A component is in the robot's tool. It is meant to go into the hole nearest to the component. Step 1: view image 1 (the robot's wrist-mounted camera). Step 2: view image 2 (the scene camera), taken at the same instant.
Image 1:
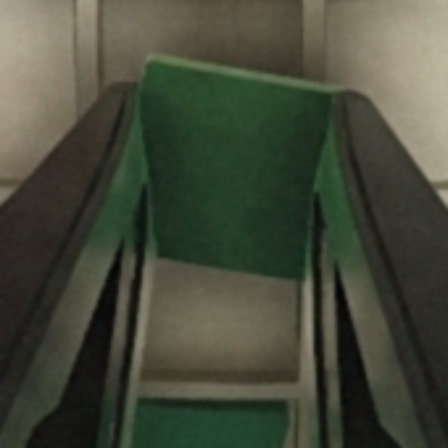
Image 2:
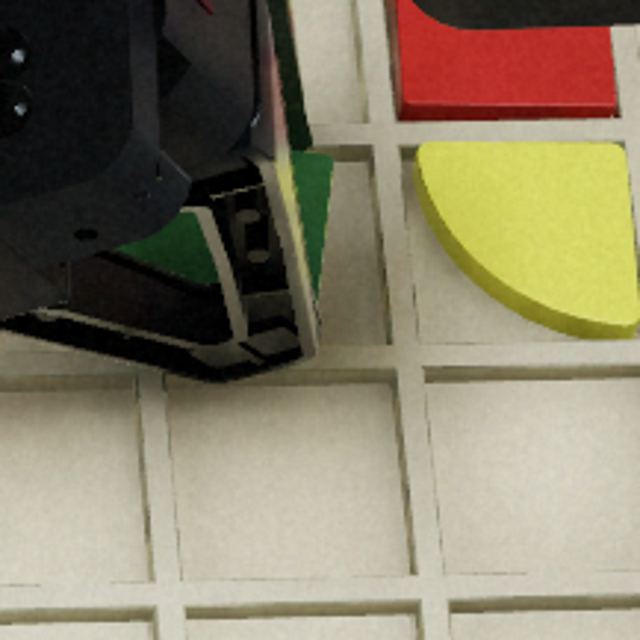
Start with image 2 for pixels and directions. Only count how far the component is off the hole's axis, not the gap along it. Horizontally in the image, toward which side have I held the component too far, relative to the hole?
The left.
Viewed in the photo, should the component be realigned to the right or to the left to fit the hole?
Right
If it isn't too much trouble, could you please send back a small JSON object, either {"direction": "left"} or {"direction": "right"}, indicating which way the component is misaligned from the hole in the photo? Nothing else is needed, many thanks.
{"direction": "left"}
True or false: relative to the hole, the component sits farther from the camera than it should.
False
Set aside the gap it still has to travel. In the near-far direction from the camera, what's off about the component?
It's too near the camera.
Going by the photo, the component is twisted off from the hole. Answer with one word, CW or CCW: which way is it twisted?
CW
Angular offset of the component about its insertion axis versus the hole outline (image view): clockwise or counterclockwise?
clockwise
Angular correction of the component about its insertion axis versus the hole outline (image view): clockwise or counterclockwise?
counterclockwise
